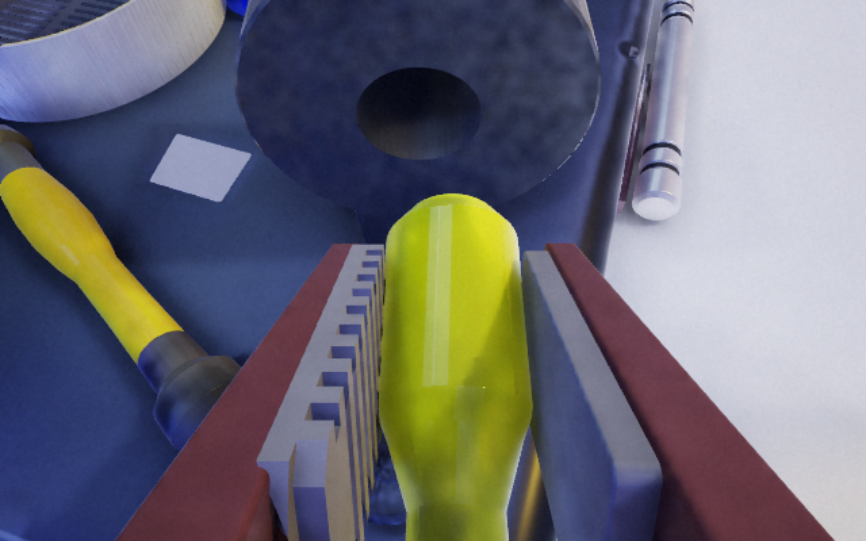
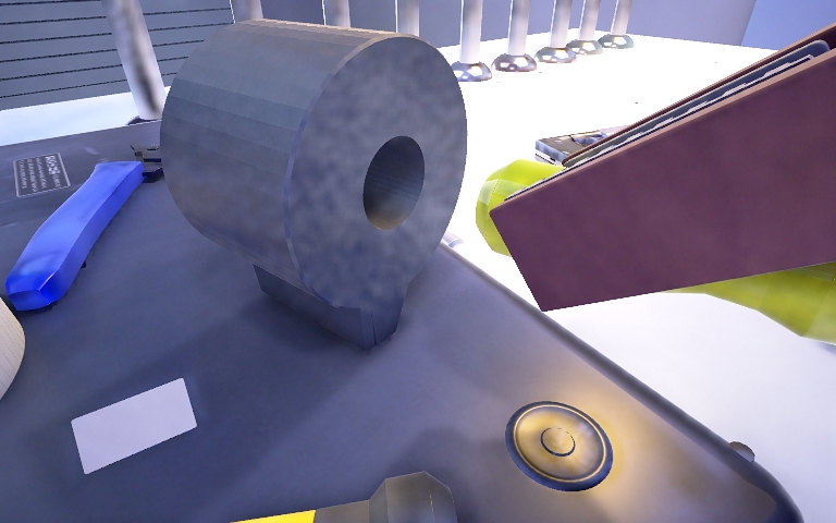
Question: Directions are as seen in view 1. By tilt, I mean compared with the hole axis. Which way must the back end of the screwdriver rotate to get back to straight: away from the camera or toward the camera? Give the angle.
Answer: Away from the camera, 3°

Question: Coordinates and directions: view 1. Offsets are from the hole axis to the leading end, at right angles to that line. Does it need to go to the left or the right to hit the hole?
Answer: left

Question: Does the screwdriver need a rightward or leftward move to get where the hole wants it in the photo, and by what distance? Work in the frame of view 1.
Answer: Leftward, 4.6 mm
